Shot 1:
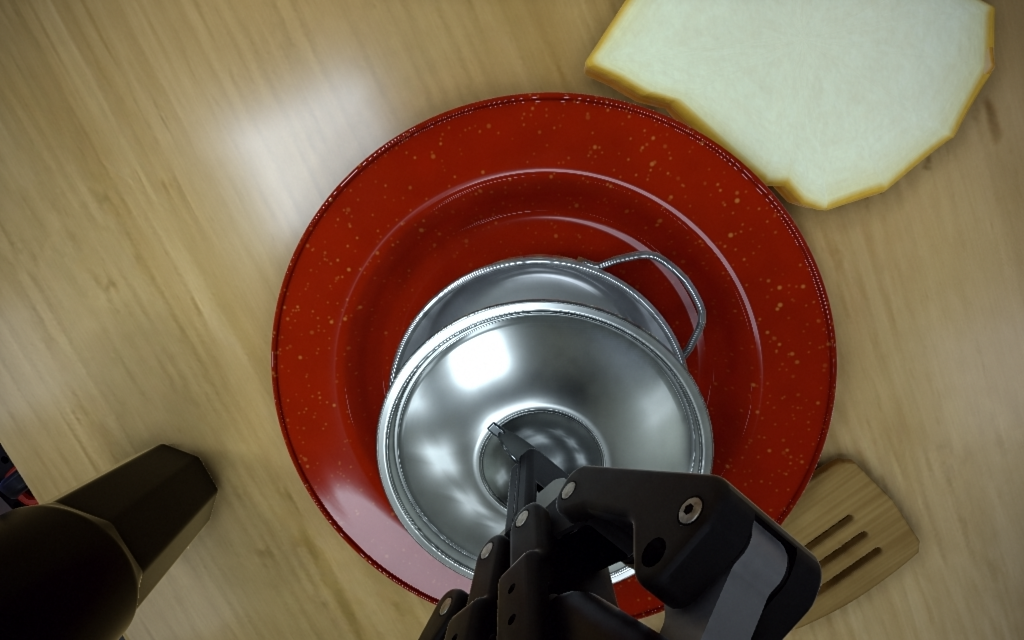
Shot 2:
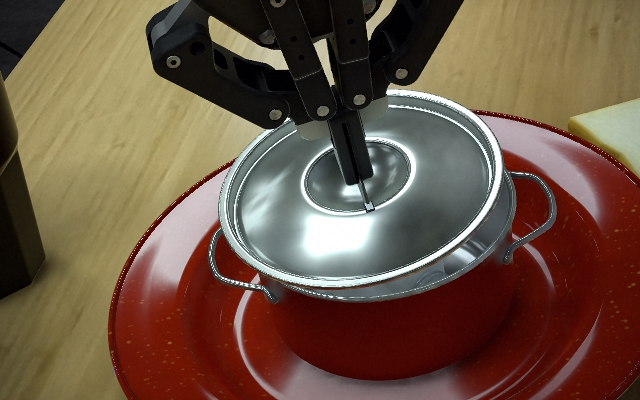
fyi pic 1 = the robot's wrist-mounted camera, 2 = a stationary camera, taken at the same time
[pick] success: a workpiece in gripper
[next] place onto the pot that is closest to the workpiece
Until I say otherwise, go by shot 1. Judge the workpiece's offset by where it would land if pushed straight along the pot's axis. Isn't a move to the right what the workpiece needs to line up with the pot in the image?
No
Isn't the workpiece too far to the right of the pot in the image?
Yes
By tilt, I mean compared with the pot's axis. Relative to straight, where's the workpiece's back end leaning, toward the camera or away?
It's leaning away from the camera.
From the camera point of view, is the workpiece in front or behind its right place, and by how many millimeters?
Behind, 10.5 mm
